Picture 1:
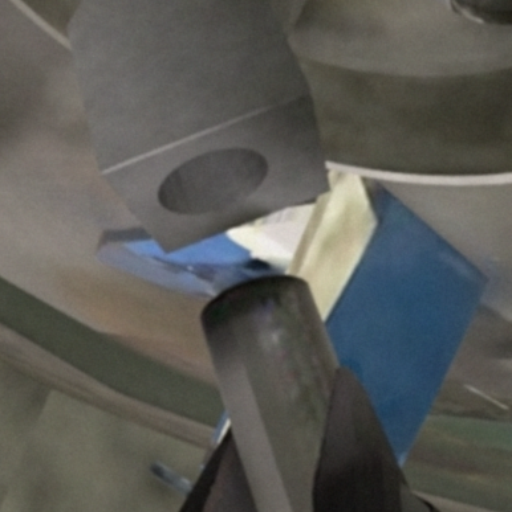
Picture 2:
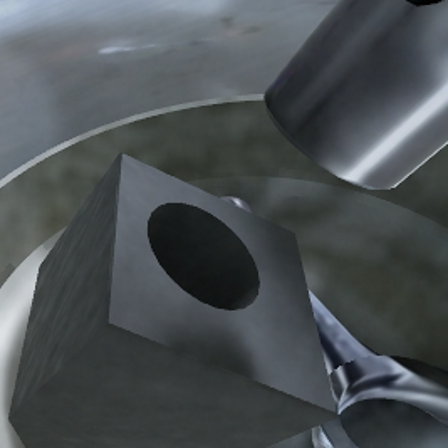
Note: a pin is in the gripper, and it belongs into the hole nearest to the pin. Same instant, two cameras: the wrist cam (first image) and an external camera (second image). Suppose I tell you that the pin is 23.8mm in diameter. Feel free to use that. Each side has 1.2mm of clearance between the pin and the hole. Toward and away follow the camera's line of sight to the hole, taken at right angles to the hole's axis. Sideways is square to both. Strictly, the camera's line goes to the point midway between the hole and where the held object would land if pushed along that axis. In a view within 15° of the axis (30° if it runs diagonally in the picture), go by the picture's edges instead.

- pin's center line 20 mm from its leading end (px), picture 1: [283, 388]
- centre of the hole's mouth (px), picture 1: [213, 183]
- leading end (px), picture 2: [325, 139]
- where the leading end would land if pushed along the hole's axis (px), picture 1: [212, 183]
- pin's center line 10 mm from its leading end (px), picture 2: [379, 84]
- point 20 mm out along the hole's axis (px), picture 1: [240, 259]
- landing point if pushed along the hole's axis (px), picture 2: [203, 251]
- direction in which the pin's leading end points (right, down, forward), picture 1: [-0.30, -0.79, 0.54]
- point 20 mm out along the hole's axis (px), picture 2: [278, 185]
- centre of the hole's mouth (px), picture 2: [204, 253]
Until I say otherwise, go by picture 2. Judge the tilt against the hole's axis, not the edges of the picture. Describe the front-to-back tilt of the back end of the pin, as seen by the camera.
Leaning away from the camera
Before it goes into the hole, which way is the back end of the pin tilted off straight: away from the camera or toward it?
The back end is tilted 3° away from the camera.
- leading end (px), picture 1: [254, 301]
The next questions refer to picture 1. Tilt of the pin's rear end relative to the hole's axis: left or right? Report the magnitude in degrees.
1° left
